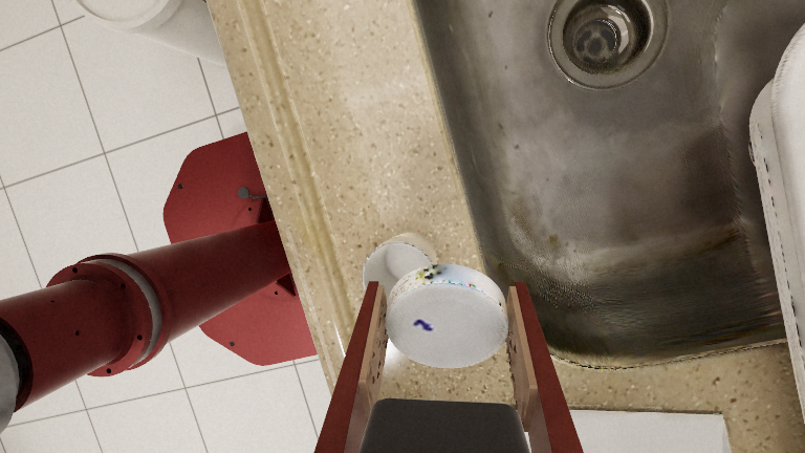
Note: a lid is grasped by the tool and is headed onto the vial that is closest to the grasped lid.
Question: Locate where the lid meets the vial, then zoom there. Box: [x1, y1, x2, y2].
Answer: [300, 110, 610, 420]
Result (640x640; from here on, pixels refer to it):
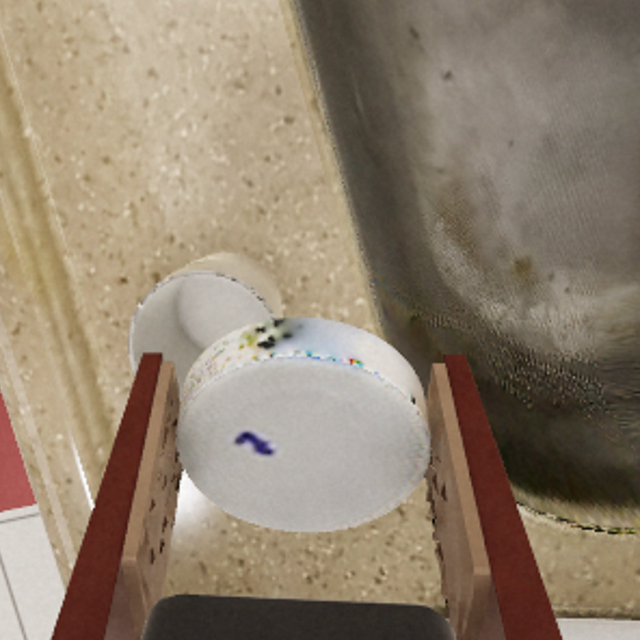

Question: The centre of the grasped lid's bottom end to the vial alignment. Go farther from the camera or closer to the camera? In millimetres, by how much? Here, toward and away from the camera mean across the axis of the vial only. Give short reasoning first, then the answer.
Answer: Leading end at (301, 410), vial at (204, 347)
Gap along the axis ≈ 53.1 mm
Pushed straight on, it lands at (305, 337)
Its miss has a component of 40.8 px closer to the camera
Scale that way ≈ 3.95 px/mm
Offset = 40.8 / 3.95 = 10.3 mm
=> 10.3 mm farther

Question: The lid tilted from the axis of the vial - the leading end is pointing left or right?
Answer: Left

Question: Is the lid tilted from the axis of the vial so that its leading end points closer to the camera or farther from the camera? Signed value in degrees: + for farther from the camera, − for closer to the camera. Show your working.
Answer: Leading end at (301, 410)
10 mm back along its center line: (301, 453)
If it were straight, that would be at (300, 430)
The difference has a component of 23.4 px farther from the camera
At about 5.75 px/mm, that's 23.4 / 5.75 = 4.1 mm
Its tail end leans asin(4.1 / 10) = 24° that way, so its leading end points closer to the camera
=> -24

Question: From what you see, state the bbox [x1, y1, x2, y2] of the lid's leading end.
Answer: [181, 315, 424, 490]

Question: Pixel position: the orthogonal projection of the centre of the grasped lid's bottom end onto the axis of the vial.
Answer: (163, 423)
